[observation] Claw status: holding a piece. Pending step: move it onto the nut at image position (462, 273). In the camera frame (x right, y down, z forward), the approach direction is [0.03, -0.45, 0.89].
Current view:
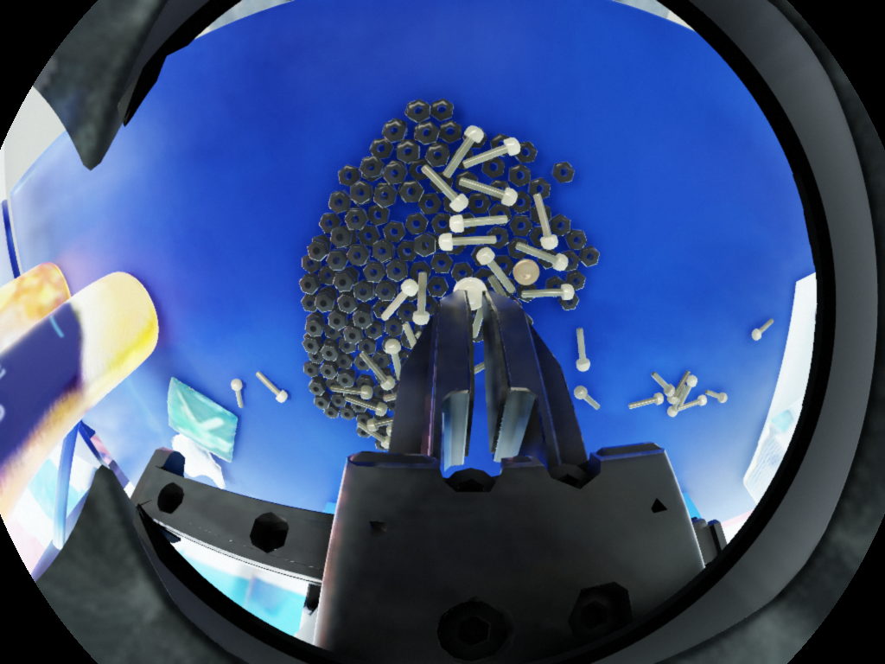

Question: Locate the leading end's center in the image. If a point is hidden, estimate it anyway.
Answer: [470, 293]

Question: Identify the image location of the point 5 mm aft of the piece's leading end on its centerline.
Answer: [471, 299]

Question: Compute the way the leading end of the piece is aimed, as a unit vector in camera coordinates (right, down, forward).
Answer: [0.01, -0.50, 0.87]

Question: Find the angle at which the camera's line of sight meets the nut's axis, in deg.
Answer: 17

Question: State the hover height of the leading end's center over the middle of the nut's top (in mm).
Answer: 12.7

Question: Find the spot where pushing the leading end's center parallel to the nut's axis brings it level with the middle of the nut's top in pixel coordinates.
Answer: [468, 281]

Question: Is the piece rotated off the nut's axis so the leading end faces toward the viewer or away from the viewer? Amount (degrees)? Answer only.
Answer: 3 deg toward

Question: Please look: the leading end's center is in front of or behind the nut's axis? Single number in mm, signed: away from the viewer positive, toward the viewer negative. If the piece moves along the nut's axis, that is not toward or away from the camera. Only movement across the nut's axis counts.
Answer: 3.2

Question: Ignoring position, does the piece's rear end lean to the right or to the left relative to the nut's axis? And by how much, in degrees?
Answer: 1 deg right

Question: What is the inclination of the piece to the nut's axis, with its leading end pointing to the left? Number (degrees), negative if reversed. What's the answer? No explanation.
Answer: 1

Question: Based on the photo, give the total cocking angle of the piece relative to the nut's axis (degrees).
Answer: 3

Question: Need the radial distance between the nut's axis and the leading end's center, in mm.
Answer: 3.8
